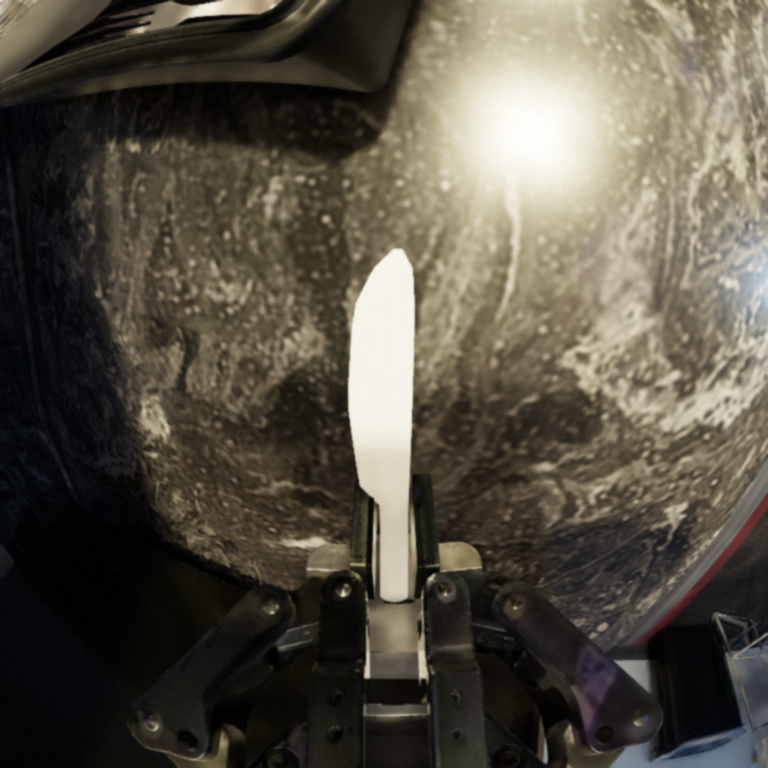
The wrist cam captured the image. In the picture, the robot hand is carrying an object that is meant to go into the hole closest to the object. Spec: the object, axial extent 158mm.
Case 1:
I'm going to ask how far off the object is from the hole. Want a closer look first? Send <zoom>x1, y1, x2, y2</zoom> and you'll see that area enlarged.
<zoom>350, 540, 450, 640</zoom>
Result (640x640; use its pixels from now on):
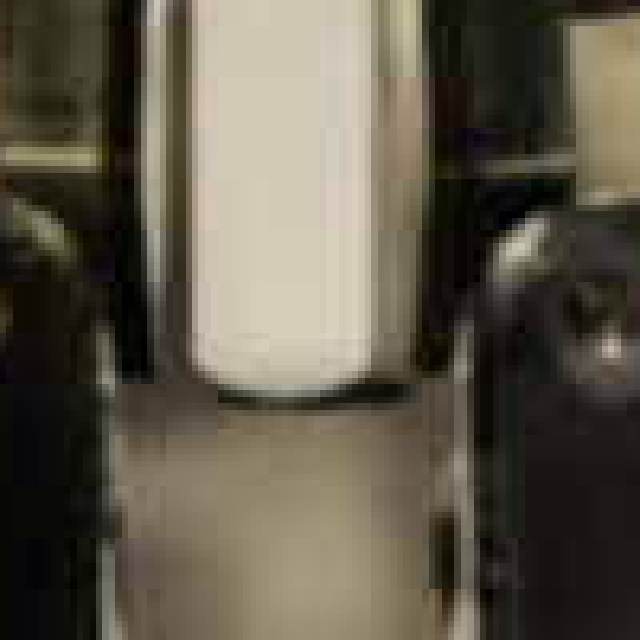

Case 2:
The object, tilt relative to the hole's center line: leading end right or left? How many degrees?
left, 2.3 deg

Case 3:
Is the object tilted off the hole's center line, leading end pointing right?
no

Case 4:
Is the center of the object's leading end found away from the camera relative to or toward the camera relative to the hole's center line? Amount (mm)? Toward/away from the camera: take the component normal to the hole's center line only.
away, 0.4 mm

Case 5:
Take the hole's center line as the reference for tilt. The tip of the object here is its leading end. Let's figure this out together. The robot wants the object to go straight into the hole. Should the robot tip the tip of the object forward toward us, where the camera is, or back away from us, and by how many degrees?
Forward toward us, 9.5 degrees.

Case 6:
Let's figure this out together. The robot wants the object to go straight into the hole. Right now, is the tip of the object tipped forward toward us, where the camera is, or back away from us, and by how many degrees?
Back away from us, 9.5 degrees.

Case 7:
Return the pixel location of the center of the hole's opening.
[312, 396]

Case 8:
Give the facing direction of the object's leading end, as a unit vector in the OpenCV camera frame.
[0.04, 0.82, 0.57]

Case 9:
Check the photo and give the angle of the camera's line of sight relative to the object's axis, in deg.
22.8 deg

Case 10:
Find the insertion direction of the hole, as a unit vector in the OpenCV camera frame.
[0.10, 0.89, 0.44]

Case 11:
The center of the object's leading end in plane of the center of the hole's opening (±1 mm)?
yes
